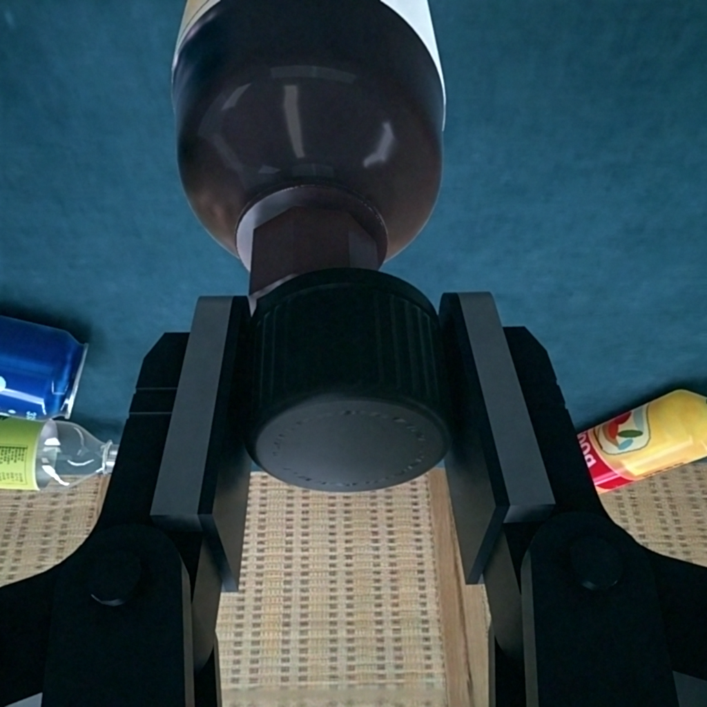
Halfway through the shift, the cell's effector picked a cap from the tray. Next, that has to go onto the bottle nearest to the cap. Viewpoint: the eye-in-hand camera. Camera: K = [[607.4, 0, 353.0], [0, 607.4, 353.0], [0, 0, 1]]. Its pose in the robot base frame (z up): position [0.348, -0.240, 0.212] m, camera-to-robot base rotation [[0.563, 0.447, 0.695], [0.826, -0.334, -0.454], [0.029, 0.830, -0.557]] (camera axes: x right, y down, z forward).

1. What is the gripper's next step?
Tilt the cap's back end 3 degrees to the far side, pivoting on its leading end. Move the cap 5.4 mm left and 11.3 mm to the far side. Then slide it straight on.
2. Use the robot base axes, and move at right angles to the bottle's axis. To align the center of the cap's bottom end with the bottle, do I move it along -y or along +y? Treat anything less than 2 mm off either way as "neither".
-y
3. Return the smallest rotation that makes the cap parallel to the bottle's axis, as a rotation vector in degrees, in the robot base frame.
[2, 2, 0]
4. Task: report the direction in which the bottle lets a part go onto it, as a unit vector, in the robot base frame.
[0.00, 0.00, -1.00]
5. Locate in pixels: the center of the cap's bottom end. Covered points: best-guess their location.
[345, 337]
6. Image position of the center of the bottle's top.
[312, 319]
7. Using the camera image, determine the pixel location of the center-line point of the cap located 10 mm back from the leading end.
[347, 391]
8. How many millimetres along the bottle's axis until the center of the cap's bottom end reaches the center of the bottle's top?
12.0 mm
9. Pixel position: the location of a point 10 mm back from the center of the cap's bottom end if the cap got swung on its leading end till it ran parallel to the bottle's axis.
[346, 393]
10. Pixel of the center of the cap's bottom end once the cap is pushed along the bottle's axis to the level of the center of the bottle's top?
[343, 278]
